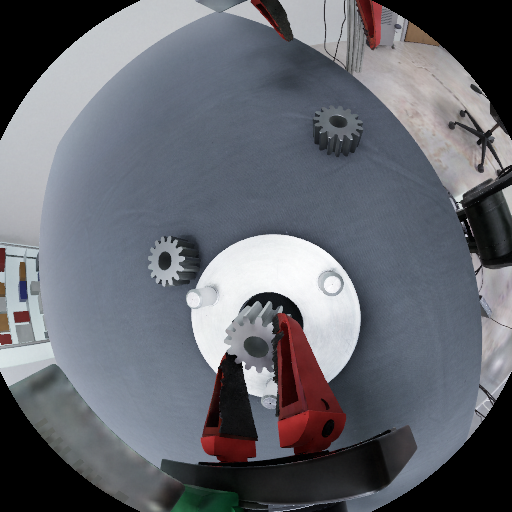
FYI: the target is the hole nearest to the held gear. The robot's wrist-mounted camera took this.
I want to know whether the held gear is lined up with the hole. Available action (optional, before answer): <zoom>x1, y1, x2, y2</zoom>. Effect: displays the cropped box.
<zoom>190, 270, 320, 400</zoom>
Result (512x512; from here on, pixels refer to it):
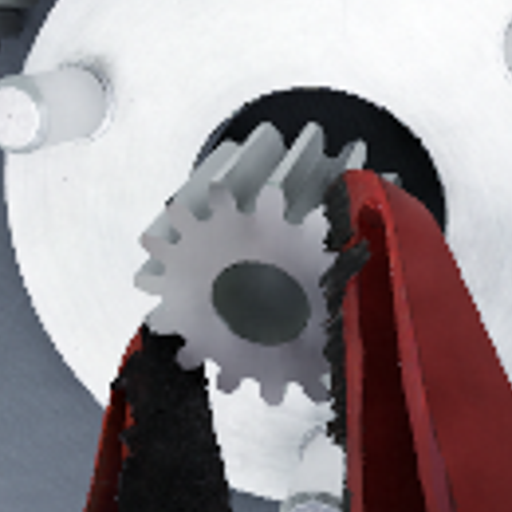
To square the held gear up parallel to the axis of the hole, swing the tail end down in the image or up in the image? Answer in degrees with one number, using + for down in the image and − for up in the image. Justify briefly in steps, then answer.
Leading end at [300, 229]
20 mm back along its center line: [269, 287]
If it were straight, that would be at [273, 265]
The difference has a component of 23.2 px down in the image
At about 5.86 px/mm, that's 23.2 / 5.86 = 4.0 mm
Its tail end leans asin(4.0 / 20) = 12° that way, so its leading end points up in the image
Answer: -12
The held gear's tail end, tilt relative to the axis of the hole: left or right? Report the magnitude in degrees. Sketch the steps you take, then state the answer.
Leading end at [300, 229]
20 mm back along its center line: [269, 287]
If it were straight, that would be at [273, 265]
The difference has a component of 5.0 px left
At about 6.27 px/mm, that's 5.0 / 6.27 = 0.8 mm
Its tail end leans asin(0.8 / 20) = 2° that way, so its leading end points right
Answer: left, 2°
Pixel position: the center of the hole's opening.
[312, 218]
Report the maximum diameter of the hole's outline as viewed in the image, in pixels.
261 px
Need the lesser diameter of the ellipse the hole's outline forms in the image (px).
245 px
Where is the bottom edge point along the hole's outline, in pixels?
[310, 337]
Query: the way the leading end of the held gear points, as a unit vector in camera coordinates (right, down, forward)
[0.29, -0.12, 0.95]
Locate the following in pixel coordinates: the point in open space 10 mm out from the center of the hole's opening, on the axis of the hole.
[301, 233]
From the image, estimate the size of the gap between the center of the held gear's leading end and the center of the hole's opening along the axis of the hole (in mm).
9.2 mm
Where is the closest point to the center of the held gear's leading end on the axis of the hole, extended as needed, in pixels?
[302, 231]
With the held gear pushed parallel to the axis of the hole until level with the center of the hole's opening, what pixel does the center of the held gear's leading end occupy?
[310, 216]
